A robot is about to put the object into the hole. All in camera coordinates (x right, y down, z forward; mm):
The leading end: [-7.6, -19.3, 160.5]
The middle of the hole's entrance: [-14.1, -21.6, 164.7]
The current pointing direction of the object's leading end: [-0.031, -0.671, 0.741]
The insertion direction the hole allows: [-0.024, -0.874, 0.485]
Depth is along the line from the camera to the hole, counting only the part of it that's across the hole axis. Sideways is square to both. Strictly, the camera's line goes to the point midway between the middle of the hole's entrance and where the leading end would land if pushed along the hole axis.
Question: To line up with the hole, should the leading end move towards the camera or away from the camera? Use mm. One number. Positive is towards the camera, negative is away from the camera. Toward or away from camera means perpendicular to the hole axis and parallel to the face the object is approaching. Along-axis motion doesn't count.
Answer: -3
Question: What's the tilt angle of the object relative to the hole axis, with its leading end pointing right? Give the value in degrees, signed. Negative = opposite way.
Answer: 0.7
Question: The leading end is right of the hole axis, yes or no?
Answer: yes
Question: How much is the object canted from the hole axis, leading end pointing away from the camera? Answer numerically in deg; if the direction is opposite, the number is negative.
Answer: 18.8
